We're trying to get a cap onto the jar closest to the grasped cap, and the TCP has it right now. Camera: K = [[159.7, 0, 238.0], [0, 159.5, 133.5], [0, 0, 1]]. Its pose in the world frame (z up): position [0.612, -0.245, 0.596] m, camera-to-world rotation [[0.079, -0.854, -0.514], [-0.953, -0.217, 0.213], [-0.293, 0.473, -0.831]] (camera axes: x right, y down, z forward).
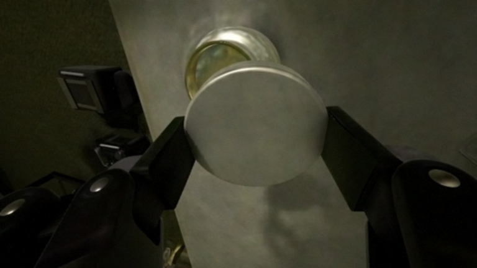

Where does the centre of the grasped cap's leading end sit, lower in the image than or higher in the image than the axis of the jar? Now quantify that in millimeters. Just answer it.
Lower, 9.5 mm
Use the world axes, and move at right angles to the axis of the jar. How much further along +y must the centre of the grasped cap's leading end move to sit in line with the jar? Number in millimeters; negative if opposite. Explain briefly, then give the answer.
Move right ≈ -33.9 mm, along [0.08, -1.00, 0.00]
Move down in the image ≈ -9.5 mm, along [-1.00, -0.08, 0.00]
y: -33.9 × -1.0 + -9.5 × -0.08 = 34.7 mm
=> 34.7
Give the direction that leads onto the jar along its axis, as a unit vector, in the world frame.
[0.00, 0.00, -1.00]
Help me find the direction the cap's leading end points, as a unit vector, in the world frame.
[0.06, 0.23, -0.97]
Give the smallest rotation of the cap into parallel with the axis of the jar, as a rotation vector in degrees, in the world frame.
[-13, 4, 0]
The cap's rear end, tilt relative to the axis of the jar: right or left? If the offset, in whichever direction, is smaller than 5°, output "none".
Right
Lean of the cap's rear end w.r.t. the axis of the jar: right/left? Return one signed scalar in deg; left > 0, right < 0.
-13
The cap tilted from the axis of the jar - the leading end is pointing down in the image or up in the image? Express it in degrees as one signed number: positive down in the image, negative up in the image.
-5
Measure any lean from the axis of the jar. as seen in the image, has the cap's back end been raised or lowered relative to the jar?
it's been lowered.
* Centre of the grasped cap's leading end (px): (253, 127)
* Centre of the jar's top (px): (219, 87)
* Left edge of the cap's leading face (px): (193, 125)
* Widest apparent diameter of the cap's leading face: 127 px
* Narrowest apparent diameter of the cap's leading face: 110 px
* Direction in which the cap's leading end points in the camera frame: [0.08, -0.56, 0.82]
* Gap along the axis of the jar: 36.9 mm
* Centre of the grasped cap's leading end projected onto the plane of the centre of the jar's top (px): (264, 104)
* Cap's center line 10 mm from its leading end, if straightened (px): (248, 136)
